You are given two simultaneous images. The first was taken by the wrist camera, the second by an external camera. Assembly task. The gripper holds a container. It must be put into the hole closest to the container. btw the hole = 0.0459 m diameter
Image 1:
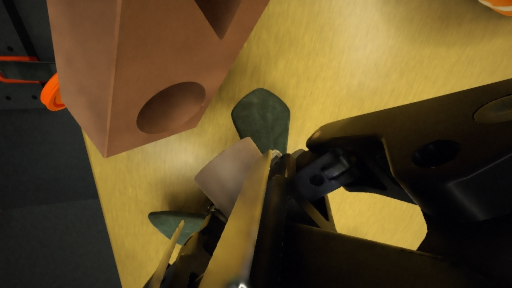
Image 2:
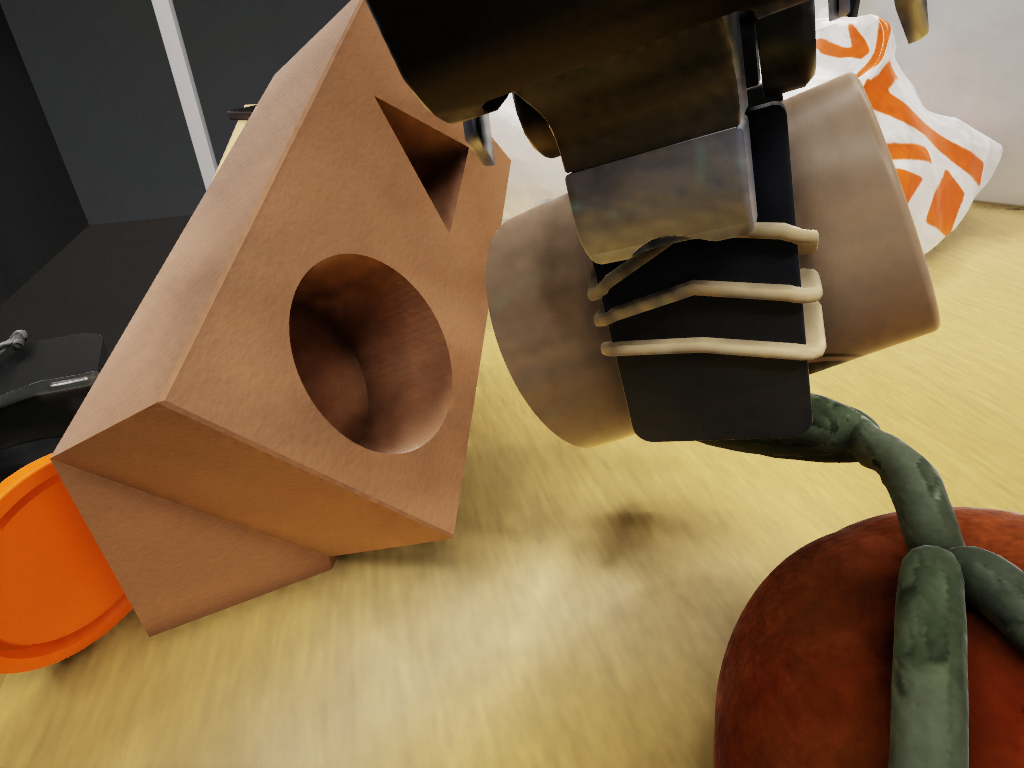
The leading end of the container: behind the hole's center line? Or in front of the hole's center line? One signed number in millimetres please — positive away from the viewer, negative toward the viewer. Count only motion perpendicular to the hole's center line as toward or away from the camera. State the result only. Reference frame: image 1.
9.1

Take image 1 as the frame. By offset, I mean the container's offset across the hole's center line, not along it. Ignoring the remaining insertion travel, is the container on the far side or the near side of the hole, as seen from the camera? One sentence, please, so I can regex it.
It is on the far side.

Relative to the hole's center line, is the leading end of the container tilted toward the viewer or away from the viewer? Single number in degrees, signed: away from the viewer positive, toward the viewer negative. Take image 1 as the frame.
0.9
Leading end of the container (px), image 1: [223, 158]
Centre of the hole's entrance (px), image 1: [175, 109]
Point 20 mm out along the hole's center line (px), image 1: [194, 133]
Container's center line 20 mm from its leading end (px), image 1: [242, 183]
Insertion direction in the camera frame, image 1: [-0.65, -0.76, 0.09]
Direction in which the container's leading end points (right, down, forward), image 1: [-0.63, -0.77, 0.11]
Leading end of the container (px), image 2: [563, 330]
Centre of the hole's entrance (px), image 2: [382, 351]
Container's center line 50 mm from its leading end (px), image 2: [865, 214]
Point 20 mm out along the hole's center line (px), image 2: [448, 323]
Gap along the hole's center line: 42.1 mm
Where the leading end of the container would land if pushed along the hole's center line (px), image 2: [407, 387]
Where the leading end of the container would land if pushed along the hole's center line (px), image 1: [184, 111]
